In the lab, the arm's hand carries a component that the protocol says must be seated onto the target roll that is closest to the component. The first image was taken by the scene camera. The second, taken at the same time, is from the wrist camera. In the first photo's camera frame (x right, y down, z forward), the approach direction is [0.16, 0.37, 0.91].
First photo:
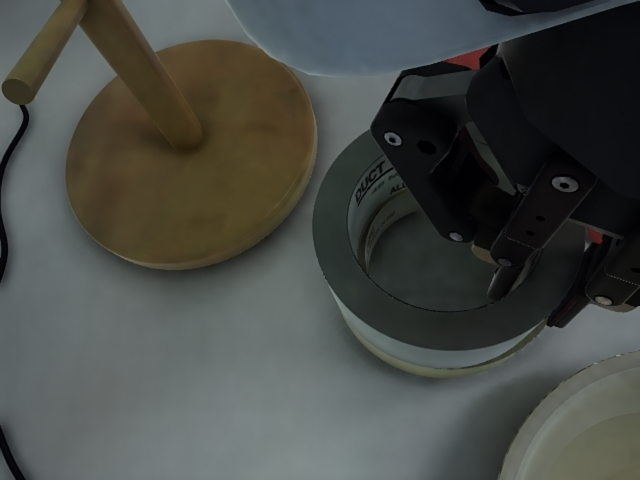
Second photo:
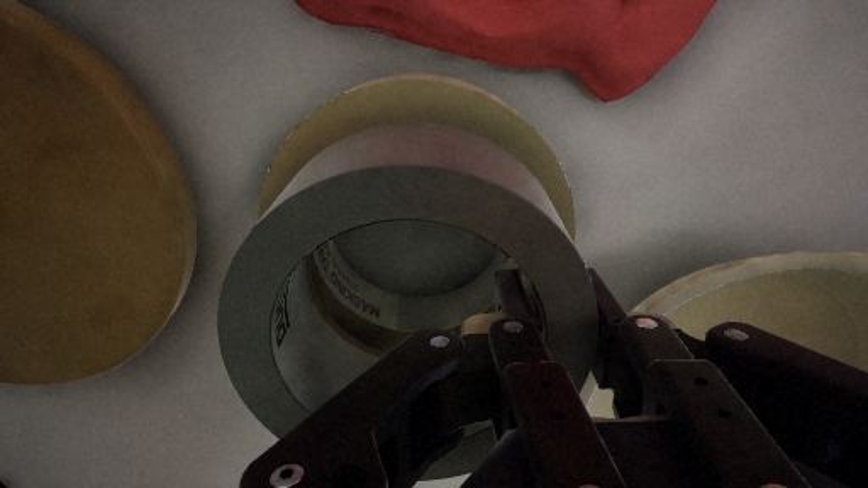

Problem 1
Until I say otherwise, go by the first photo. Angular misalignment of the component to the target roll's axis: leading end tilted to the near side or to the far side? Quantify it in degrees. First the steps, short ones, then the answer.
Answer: If it were straight, the component would be seen about 20° from end-on
It's seen about 20° from end-on
Its rear end leans 20 - 20 = 0°
Answer: 0°

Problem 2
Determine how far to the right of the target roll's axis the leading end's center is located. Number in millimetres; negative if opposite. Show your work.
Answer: Leading end at [436, 257], target roll at [442, 250]
Gap along the axis ≈ 5.8 mm
Pushed straight on, it lands at [436, 262]
Its miss has a component of 4.3 px left
Scale that way ≈ 2.11 px/mm
Offset = 4.3 / 2.11 = 2.0 mm
Answer: -2.0

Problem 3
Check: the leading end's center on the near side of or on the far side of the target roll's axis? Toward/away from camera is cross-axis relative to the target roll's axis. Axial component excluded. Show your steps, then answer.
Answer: The first photo: leading end at [436, 257], target roll at [442, 250]
The second photo: leading end at [415, 267], target roll at [416, 243]
Let g be the gap along the axis, d the offset away from the first photo's camera, and s the offset to the right in the first photo
s ≈ -2.0 mm
In the first photo it looks -3.9 mm out along the axis: 0.36 g + 0.93 d + 0.01 s = -3.9
In the second photo it looks 8.5 mm out along the axis: 0.42 g - 0.85 d - 0.32 s = 8.5
Solving: g = 5.8 mm, d = -6.4 mm
Answer: near side
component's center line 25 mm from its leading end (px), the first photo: [440, 238]
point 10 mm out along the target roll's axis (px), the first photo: [443, 243]
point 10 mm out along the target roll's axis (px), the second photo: [415, 256]
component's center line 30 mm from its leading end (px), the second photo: [412, 313]
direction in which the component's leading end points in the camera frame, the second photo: [0.00, -0.42, 0.91]
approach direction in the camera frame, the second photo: [0.01, -0.42, 0.91]
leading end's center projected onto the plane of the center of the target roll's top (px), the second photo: [416, 260]
